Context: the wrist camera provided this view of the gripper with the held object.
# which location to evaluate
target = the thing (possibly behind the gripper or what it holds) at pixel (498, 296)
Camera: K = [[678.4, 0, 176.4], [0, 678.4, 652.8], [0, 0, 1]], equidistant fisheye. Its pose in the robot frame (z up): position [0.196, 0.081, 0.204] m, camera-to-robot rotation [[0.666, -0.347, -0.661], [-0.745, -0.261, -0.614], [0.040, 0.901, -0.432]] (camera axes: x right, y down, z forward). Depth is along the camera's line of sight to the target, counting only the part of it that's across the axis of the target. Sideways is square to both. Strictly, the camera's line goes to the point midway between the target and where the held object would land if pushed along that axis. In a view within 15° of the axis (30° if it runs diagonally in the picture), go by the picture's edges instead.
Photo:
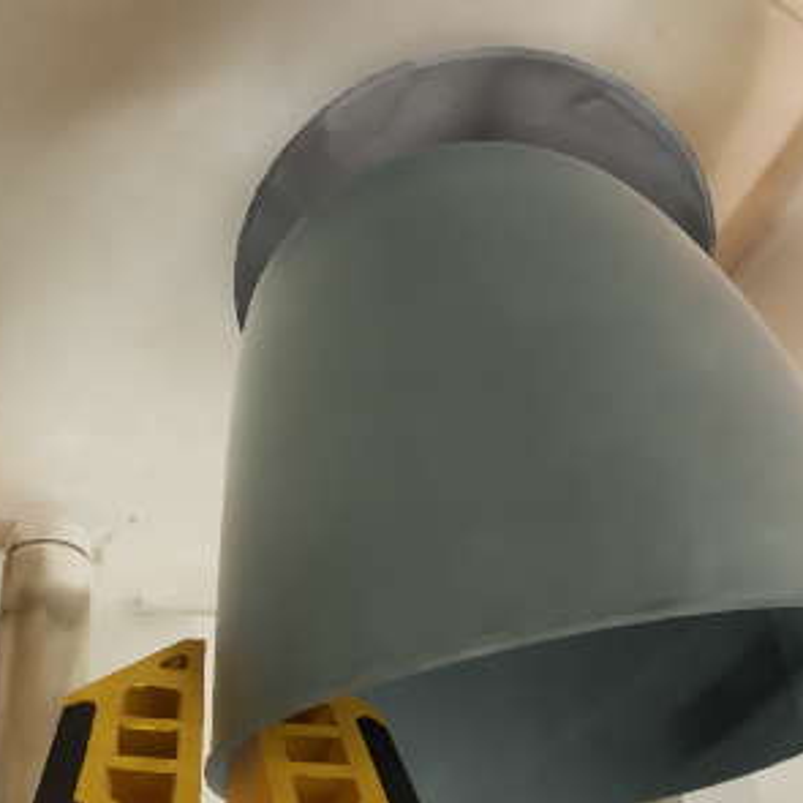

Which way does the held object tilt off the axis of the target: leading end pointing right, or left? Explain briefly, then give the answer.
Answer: Leading end at x=474, y=341
50 mm back along its center line: x=511, y=453
If it were straight, that would be at x=525, y=449
The difference has a component of 14.0 px left
At about 3.23 px/mm, that's 14.0 / 3.23 = 4.3 mm
Its tail end leans asin(4.3 / 50) = 5° that way, so its leading end points right
So: right
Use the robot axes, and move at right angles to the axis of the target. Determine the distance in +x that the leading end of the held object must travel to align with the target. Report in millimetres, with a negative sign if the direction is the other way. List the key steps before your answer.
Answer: Move right ≈ 15.1 mm, along [0.99, -0.11, 0.00]
Move away from the camera ≈ -6.1 mm, along [-0.11, -0.99, 0.00]
x: 15.1 × 0.99 + -6.1 × -0.11 = 15.6 mm
So: 15.6
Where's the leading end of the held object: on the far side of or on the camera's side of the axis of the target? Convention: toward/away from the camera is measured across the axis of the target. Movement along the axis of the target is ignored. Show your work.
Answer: Leading end at x=474, y=341, target at x=498, y=296
Gap along the axis ≈ 7.7 mm
Pushed straight in, it lands at x=467, y=327
Its miss has a component of 13.3 px away from the camera
Scale that way ≈ 2.18 px/mm
Offset = 13.3 / 2.18 = 6.1 mm
So: far side
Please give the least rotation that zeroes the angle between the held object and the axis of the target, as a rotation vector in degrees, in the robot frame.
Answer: [1, 5, 0]
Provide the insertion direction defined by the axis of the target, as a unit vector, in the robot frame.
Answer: [0.00, 0.00, -1.00]
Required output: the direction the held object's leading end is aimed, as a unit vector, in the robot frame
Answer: [0.08, -0.02, -1.00]
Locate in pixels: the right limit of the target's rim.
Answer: x=709, y=201
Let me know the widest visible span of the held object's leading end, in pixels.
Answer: 429
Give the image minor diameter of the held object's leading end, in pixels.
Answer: 329
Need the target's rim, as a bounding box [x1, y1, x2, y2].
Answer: [245, 57, 708, 459]
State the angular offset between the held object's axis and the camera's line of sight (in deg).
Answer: 44
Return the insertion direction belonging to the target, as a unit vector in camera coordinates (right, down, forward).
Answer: [-0.04, -0.90, 0.43]
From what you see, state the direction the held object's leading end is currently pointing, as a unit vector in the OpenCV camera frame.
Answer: [0.03, -0.92, 0.39]
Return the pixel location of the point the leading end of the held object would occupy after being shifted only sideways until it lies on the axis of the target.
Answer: x=506, y=310
